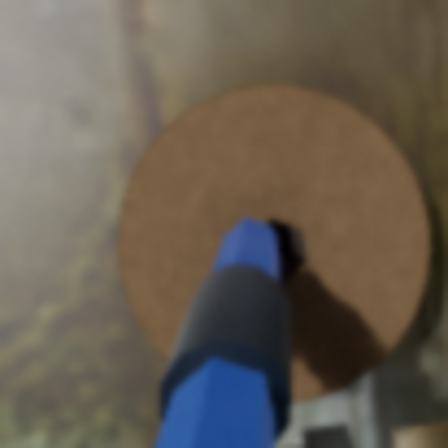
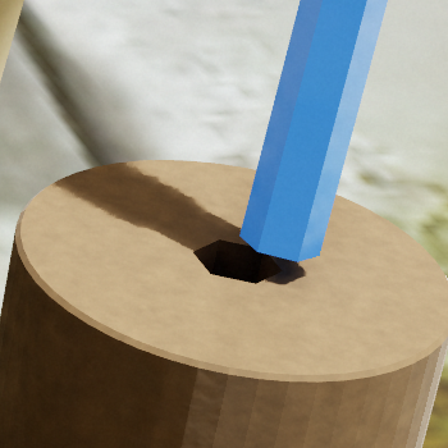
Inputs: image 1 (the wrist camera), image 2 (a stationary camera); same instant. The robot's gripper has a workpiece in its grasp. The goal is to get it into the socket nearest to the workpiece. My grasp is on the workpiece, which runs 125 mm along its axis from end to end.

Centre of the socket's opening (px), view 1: (276, 251)
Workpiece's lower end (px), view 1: (251, 246)
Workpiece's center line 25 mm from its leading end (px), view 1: (246, 278)
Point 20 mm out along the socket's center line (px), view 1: (286, 259)
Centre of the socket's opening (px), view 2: (237, 261)
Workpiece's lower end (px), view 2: (279, 245)
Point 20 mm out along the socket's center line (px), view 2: (271, 104)
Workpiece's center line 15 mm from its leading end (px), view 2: (311, 122)
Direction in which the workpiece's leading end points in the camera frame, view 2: [-0.22, 0.89, 0.39]
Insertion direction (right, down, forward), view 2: [-0.16, 0.84, 0.52]
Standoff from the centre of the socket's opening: 2.8 mm
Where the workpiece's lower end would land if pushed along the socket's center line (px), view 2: (274, 267)
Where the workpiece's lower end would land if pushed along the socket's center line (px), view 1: (250, 245)

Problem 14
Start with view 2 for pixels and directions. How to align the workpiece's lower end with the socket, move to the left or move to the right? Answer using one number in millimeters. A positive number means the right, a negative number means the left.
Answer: -4.3

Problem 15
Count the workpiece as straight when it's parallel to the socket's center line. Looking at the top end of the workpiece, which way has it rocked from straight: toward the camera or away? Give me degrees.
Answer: Away from the camera, 8°

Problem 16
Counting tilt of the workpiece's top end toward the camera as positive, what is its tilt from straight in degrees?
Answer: -8°

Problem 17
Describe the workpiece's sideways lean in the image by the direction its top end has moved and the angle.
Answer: Right, 2°

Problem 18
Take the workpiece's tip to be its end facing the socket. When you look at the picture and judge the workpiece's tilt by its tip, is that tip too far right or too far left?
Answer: The tip is too far left.
